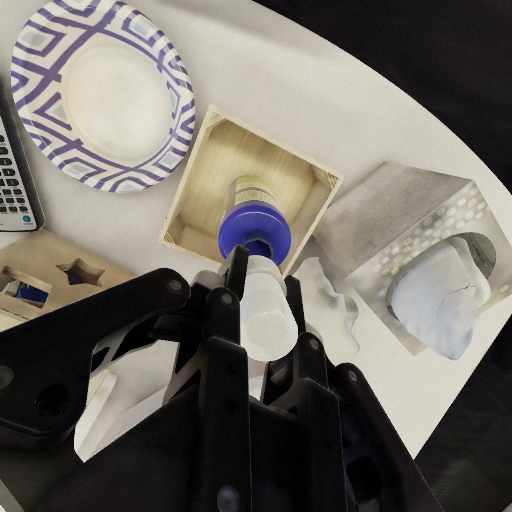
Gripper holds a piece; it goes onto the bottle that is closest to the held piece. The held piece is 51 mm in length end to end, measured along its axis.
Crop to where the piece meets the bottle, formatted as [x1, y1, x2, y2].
[110, 150, 330, 370]
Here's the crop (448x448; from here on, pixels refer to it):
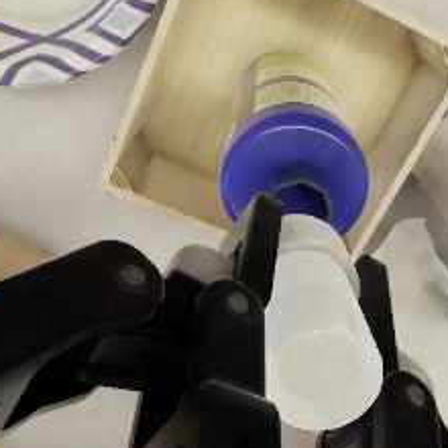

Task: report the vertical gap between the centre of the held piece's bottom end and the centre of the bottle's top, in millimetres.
33.9 mm

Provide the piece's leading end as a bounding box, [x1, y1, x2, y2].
[239, 213, 347, 314]

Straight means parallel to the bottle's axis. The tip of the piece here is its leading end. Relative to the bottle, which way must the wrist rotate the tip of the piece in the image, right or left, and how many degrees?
Right, 4 degrees

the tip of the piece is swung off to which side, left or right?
left

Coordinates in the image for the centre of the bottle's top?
(298, 211)

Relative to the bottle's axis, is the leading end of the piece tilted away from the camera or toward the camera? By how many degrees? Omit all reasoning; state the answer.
away, 5 degrees

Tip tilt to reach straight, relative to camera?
5° toward the camera.

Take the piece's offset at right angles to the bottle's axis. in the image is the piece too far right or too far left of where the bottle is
too far left

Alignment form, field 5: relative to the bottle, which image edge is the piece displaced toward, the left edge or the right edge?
Left edge

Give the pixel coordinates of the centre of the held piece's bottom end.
(293, 265)

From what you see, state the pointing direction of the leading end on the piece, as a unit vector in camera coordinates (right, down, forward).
[-0.11, -0.32, 0.94]

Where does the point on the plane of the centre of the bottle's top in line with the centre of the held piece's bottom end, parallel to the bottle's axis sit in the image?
(288, 211)

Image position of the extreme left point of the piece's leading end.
(239, 273)

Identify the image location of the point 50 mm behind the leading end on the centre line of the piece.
(322, 377)

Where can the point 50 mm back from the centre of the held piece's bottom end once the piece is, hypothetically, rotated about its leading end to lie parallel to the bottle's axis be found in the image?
(307, 401)
